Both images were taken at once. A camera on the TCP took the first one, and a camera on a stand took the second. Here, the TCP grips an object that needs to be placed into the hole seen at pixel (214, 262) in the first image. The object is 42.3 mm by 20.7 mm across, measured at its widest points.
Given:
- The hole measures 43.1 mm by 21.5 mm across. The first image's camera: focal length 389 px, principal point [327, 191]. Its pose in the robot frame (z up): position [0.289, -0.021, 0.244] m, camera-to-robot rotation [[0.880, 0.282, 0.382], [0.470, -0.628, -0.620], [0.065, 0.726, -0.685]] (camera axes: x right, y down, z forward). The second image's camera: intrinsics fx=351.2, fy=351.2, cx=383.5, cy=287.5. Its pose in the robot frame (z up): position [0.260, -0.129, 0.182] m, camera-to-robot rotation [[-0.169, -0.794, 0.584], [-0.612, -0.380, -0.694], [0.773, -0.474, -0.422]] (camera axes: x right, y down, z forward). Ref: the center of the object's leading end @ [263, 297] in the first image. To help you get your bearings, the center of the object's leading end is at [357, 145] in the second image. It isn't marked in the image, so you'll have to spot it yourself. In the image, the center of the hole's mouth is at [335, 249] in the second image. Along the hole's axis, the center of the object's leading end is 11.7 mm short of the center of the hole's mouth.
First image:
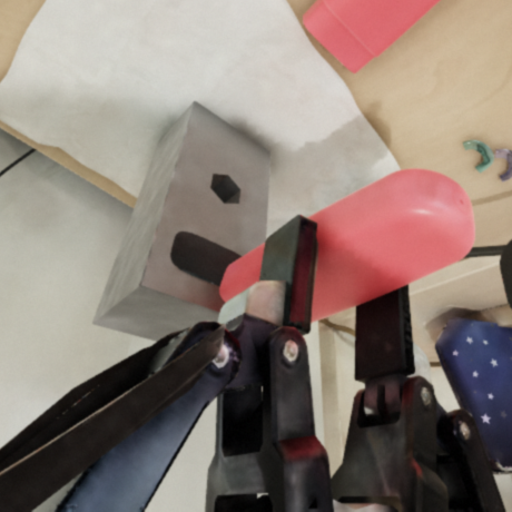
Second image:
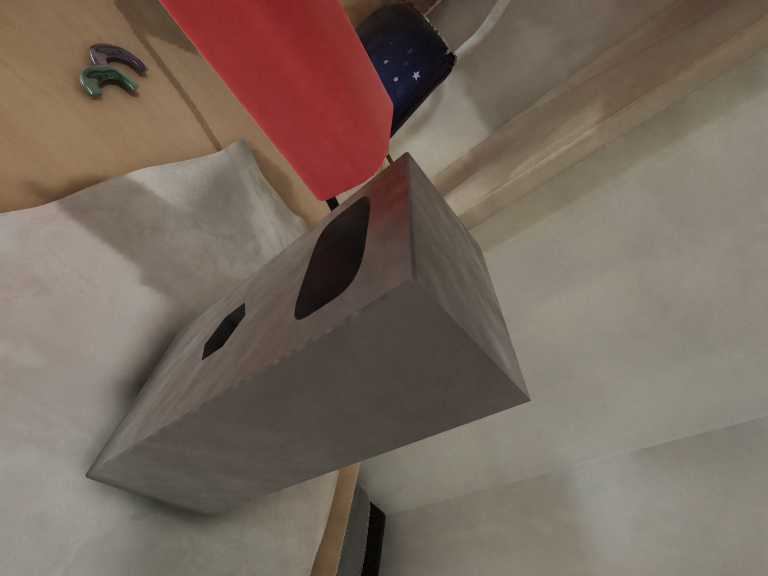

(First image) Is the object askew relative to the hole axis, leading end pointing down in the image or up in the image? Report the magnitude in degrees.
up, 1°
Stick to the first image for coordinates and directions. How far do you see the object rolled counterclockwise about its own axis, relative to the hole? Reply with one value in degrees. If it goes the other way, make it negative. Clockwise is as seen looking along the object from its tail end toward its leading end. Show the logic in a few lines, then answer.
Across its leading end, its midline runs from [222, 277] to [299, 314]
Matched to the hole, that would run from [220, 283] to [300, 309]
So it's rolled about 7° clockwise
So: -7
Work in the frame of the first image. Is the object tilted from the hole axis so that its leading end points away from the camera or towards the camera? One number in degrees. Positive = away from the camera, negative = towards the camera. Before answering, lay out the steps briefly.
If it were straight, the object would be seen about 46° from end-on
It's seen about 34° from end-on
Its tail end leans 46 - 34 = 12° towards the camera, so its leading end points away from the camera
So: 12
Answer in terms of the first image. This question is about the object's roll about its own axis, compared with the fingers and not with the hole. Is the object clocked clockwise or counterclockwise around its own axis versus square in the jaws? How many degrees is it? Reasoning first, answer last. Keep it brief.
Across its leading end, its midline runs from [222, 277] to [299, 314]
Square in the fingers, that would run from [221, 280] to [300, 311]
So it's rolled about 4° clockwise
So: clockwise, 4°
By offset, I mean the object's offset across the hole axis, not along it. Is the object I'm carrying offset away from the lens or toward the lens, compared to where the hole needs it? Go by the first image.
It's offset away from the lens.
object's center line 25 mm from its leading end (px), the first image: [294, 281]
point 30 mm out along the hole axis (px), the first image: [255, 233]
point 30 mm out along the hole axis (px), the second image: [235, 154]
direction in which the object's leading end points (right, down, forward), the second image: [0.49, 0.60, 0.63]
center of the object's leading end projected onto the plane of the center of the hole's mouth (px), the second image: [385, 179]
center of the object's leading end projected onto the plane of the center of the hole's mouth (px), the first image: [247, 306]
